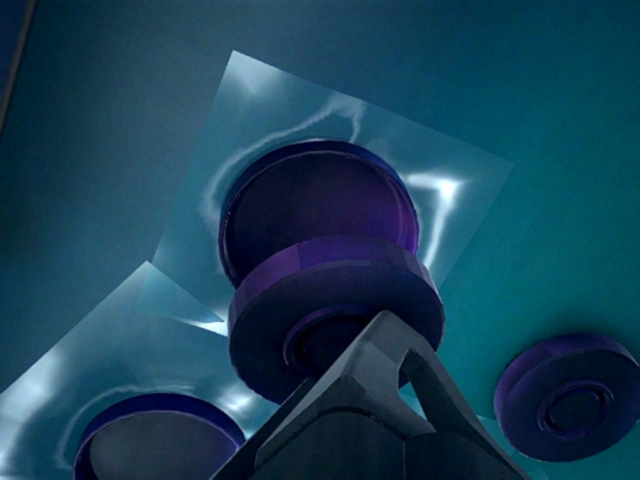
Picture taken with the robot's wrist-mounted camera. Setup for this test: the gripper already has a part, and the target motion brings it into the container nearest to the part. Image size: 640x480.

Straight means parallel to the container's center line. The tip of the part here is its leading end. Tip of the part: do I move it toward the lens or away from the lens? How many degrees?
Away from the lens, 11°
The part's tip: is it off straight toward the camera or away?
Toward, by 11°.
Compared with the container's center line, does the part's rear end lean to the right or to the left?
Right
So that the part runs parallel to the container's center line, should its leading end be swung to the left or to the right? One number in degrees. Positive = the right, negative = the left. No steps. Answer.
2
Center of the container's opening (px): [319, 244]
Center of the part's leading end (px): [331, 310]
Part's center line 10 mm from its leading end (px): [338, 338]
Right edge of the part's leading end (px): [432, 290]
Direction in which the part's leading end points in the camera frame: [-0.15, -0.64, 0.76]
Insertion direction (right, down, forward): [-0.09, -0.49, 0.87]
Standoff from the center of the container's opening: 35.8 mm
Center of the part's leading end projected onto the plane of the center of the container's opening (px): [320, 244]
